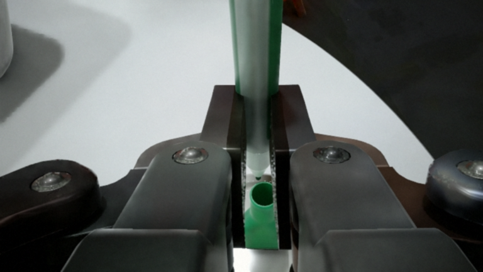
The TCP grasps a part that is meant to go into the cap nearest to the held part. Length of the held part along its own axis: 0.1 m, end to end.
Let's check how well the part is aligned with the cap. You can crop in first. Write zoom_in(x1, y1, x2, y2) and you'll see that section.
zoom_in(200, 140, 310, 250)
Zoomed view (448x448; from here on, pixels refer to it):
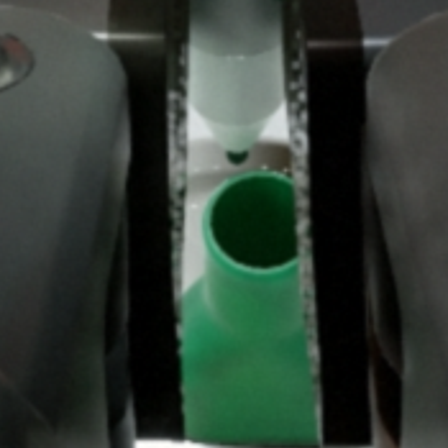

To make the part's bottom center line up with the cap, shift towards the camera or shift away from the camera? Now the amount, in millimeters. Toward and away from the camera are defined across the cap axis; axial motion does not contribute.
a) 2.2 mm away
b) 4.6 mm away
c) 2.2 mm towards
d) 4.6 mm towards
a

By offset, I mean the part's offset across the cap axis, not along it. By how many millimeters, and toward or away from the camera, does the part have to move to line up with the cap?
2.2 mm away from the camera.

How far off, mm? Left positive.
2.2 mm

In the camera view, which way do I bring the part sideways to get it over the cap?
To the right
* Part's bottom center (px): [237, 166]
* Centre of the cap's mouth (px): [261, 221]
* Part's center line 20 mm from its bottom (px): [235, 34]
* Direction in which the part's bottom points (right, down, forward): [0.04, 0.57, 0.82]
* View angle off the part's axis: 28°
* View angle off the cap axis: 27°

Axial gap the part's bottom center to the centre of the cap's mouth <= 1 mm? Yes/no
No
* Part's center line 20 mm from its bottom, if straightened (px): [236, 32]
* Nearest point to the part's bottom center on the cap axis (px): [263, 143]
